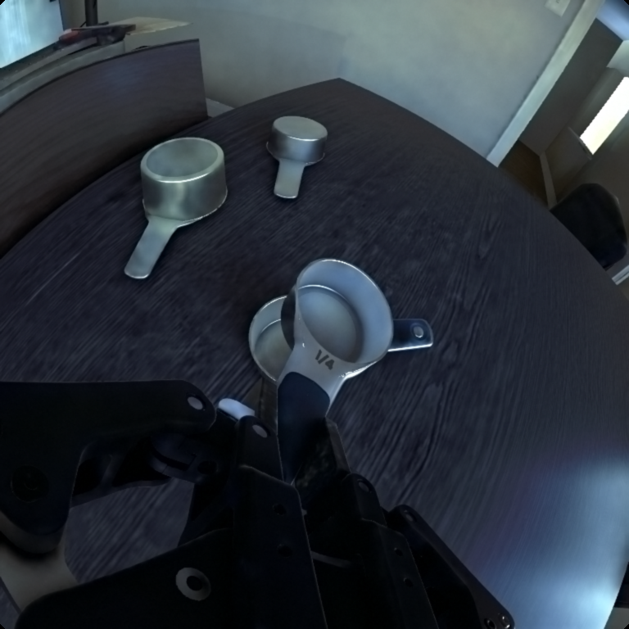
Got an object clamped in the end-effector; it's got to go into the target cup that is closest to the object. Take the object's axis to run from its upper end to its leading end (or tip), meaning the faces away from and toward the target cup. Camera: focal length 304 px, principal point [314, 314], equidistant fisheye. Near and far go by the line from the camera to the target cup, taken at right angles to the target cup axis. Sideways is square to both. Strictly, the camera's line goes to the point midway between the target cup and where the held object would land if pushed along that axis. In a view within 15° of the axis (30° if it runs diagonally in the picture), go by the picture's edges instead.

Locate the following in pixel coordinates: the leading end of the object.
[324, 327]

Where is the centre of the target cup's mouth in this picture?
[299, 338]

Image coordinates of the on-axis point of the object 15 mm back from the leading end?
[338, 316]

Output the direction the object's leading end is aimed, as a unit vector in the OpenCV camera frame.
[-0.49, 0.41, 0.77]

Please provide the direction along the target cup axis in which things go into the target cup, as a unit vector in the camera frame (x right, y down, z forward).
[-0.22, 0.46, 0.86]

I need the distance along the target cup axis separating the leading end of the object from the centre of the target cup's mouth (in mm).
27.7

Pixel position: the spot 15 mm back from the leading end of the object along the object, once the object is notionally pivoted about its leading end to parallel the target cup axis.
[331, 315]

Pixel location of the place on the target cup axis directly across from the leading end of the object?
[308, 318]

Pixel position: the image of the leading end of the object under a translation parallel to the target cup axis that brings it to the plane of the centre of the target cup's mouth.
[313, 345]

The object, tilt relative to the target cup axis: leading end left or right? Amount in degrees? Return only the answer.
15 degrees left

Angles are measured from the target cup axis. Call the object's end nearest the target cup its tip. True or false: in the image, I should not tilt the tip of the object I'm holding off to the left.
True

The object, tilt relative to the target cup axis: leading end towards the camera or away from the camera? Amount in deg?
7 degrees towards

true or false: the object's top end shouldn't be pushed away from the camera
true
